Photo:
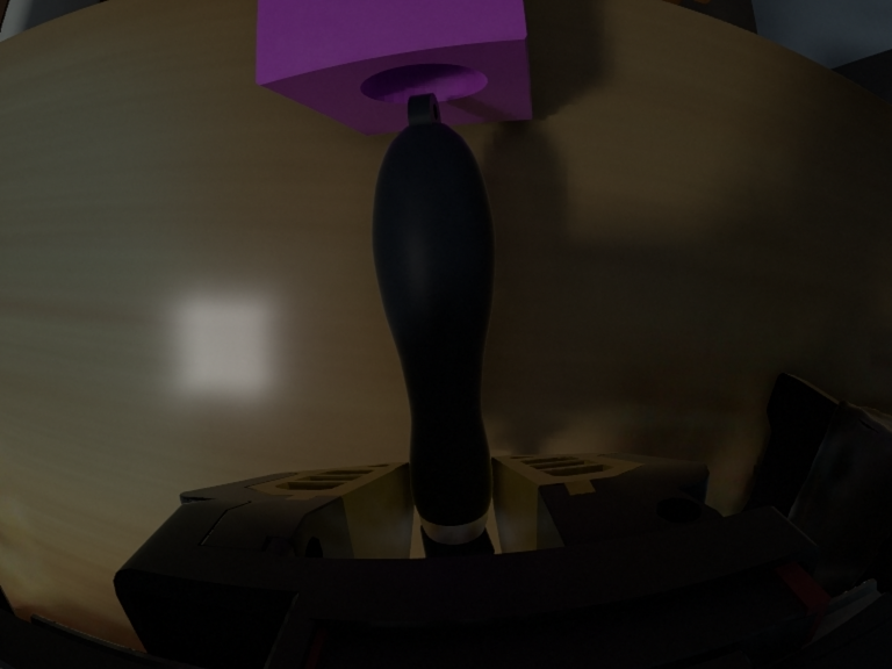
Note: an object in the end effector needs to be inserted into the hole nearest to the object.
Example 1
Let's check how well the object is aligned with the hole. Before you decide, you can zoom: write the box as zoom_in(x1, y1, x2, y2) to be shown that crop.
zoom_in(160, 0, 670, 510)
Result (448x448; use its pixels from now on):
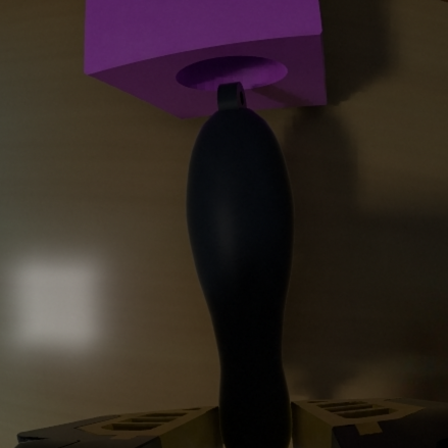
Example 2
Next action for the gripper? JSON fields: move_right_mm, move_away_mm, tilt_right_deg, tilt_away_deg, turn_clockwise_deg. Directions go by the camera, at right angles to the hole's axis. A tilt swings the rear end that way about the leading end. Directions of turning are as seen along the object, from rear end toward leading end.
{"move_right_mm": 0.2, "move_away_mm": 0.3, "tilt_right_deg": 0, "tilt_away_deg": -1, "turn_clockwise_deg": 0}
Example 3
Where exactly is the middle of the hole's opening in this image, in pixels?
x=231, y=75
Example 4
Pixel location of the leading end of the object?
x=231, y=83
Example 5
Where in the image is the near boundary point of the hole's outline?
x=230, y=56
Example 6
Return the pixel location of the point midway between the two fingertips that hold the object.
x=255, y=423
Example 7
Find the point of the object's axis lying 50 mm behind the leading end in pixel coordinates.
x=244, y=270
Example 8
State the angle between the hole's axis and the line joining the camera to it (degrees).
71°
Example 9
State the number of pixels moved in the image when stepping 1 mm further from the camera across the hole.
1.2
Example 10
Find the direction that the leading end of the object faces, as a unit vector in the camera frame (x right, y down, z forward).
[-0.07, -0.97, -0.23]
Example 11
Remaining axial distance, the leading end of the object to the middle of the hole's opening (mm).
2.4 mm
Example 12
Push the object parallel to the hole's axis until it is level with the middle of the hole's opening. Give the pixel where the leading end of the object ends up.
x=230, y=75
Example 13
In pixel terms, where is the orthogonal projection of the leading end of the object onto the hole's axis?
x=232, y=83
